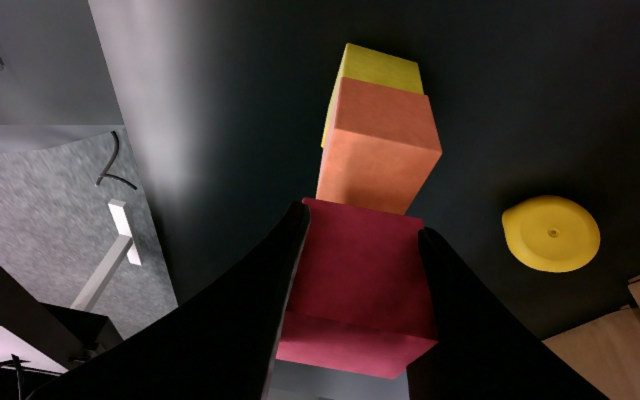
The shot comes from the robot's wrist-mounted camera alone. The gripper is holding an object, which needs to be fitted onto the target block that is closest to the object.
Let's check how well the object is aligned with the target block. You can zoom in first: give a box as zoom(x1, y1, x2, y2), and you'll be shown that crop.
zoom(220, 60, 550, 390)
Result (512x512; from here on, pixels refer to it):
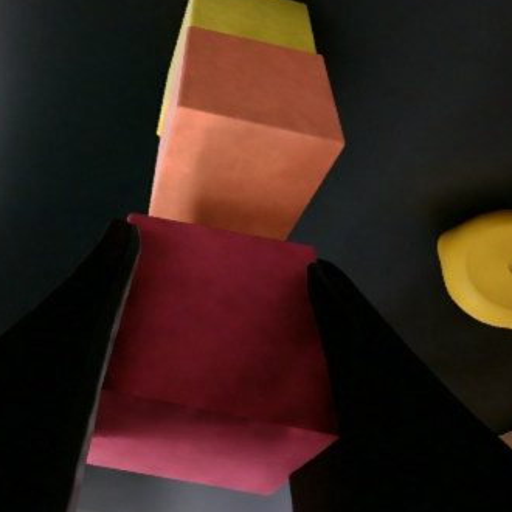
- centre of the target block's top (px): [236, 187]
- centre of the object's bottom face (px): [205, 280]
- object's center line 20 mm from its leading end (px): [198, 367]
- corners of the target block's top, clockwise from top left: [176, 104], [349, 143], [281, 250], [146, 222]
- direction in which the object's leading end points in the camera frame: [0.13, -0.71, 0.69]
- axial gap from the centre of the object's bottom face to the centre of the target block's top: 18.1 mm
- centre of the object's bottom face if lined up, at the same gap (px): [236, 250]
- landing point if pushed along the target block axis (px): [208, 218]
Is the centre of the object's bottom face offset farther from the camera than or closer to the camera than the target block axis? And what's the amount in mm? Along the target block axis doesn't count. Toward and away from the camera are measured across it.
10.6 mm farther
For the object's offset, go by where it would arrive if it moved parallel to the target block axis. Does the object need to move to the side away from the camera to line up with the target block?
No
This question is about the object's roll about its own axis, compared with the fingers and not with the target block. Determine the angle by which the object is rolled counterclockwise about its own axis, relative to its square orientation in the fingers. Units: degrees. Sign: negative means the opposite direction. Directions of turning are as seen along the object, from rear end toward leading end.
+2.1
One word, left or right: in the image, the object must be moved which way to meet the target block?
right
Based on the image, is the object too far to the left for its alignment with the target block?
Yes
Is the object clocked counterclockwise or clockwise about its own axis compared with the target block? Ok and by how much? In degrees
3.2° counterclockwise
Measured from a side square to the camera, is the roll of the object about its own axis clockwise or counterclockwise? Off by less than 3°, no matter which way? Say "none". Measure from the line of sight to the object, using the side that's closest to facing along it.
clockwise
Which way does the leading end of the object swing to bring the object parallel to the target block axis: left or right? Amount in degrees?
0.8° left
